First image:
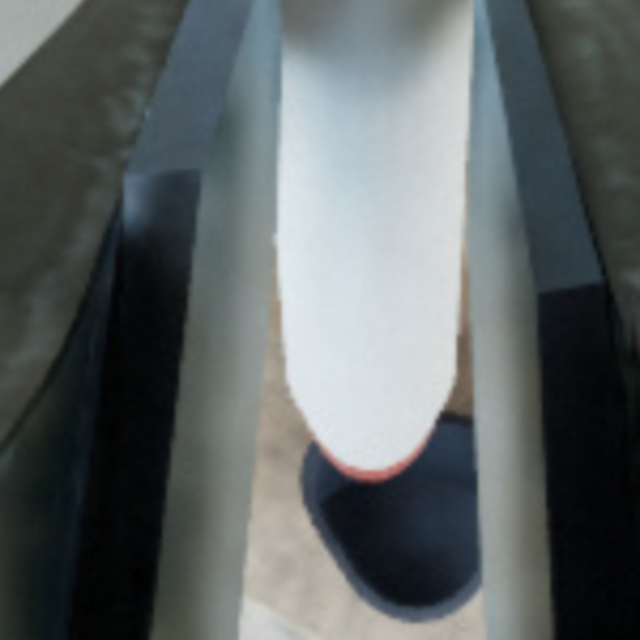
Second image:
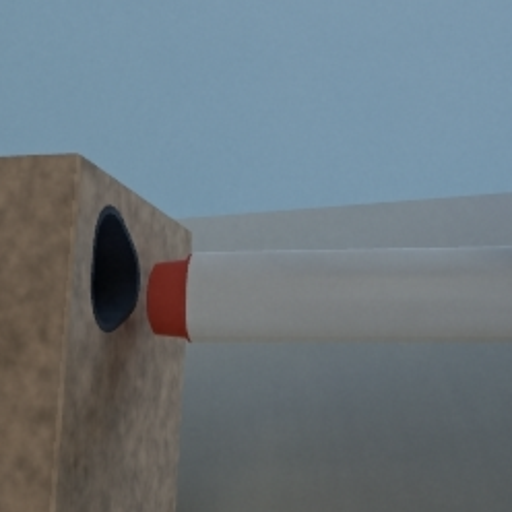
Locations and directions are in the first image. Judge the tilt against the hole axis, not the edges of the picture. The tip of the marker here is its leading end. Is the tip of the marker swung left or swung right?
It's swung right.

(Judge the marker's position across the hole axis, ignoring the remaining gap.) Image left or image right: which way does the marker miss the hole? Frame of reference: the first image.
Image left

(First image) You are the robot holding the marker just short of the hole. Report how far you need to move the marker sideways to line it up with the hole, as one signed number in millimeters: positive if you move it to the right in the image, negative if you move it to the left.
+4.1 mm

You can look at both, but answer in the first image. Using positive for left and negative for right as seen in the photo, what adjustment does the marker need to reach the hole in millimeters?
-4.1 mm

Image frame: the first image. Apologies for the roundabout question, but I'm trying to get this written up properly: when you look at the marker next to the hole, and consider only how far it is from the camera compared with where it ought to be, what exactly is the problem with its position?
It's too far from the camera

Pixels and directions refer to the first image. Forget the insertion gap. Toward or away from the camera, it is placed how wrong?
Too far away from the camera
